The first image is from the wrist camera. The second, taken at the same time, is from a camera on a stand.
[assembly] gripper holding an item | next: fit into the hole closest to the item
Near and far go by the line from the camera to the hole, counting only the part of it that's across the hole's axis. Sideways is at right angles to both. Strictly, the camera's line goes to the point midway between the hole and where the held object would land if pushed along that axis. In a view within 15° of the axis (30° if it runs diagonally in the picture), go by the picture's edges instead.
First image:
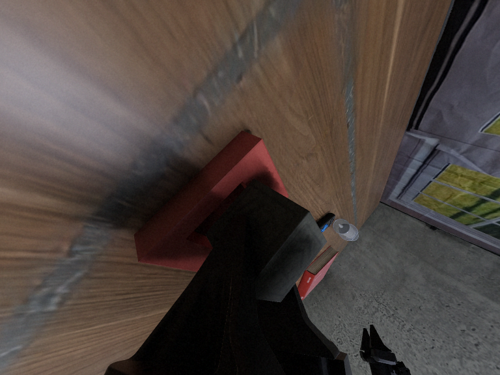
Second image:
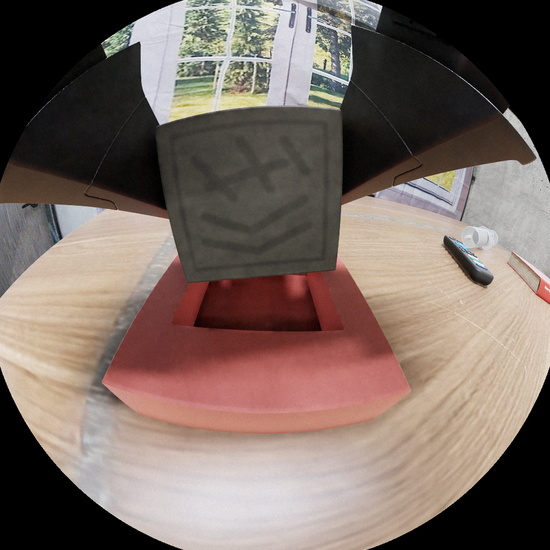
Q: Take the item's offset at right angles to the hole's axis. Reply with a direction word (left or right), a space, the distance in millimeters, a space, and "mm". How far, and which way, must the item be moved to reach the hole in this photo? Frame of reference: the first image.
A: left 11.2 mm

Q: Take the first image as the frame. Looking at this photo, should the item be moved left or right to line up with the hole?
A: It should be moved left.

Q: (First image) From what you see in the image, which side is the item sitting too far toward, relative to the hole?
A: The right

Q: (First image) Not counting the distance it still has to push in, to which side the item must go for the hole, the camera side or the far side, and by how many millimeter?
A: To the far side, 1.7 mm.

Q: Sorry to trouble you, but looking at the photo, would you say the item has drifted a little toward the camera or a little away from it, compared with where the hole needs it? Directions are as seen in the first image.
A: toward

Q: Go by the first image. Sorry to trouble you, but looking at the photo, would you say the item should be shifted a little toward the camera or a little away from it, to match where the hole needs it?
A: away

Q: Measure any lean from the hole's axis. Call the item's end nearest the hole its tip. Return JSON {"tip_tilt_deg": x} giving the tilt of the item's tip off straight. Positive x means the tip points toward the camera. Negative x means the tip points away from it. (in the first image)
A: {"tip_tilt_deg": -7}

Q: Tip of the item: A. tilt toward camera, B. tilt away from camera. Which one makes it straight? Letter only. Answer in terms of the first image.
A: A

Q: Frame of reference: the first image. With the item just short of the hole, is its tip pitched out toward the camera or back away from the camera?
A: Back away from the camera

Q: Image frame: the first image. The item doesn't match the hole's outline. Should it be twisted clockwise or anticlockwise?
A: clockwise

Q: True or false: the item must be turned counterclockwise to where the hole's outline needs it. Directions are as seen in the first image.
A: False
